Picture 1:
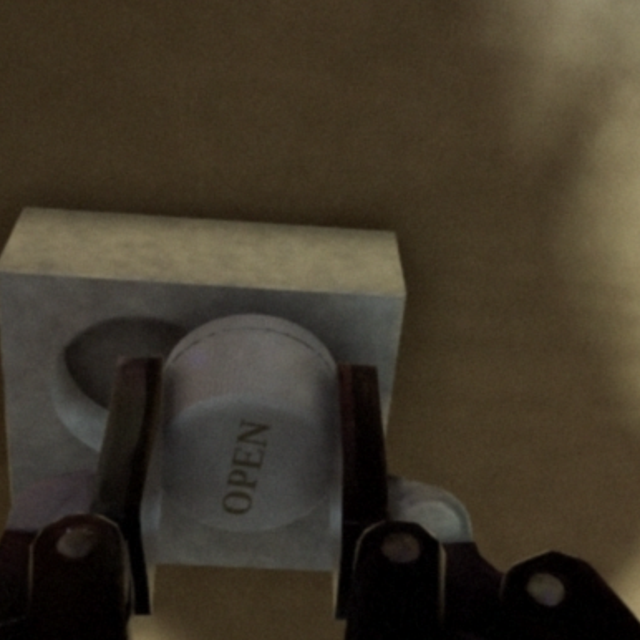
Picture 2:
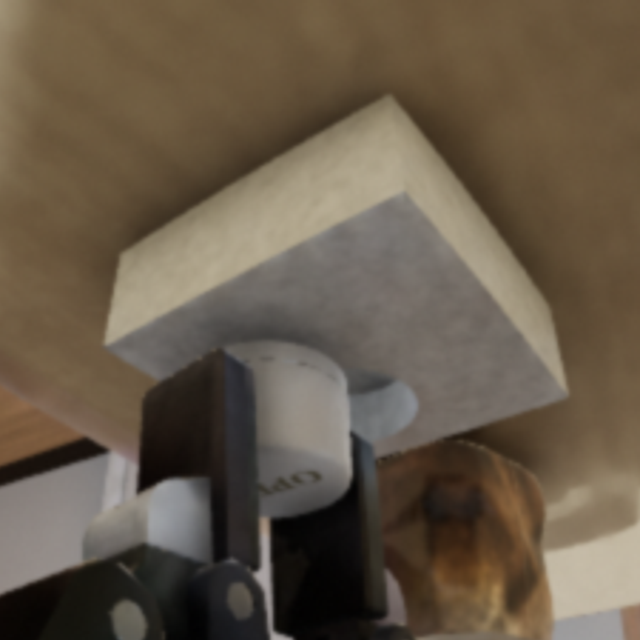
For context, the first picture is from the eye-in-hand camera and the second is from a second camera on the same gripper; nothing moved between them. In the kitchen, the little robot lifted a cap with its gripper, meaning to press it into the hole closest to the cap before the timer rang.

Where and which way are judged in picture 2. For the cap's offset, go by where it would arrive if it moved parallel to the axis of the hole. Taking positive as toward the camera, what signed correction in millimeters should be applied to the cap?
-13.1 mm
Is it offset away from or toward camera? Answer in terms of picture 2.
Toward
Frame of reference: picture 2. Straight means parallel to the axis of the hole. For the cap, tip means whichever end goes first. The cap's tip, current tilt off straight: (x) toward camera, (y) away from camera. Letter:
y
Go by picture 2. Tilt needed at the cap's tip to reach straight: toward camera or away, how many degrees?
Toward, 2°
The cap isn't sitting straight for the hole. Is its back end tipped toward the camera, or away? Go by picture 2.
Toward
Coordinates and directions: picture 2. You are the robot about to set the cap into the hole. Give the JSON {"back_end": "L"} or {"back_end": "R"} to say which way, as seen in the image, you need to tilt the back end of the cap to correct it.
{"back_end": "L"}
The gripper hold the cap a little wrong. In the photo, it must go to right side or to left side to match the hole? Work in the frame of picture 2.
Right side
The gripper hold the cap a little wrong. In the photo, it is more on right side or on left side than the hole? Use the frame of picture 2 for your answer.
Left side
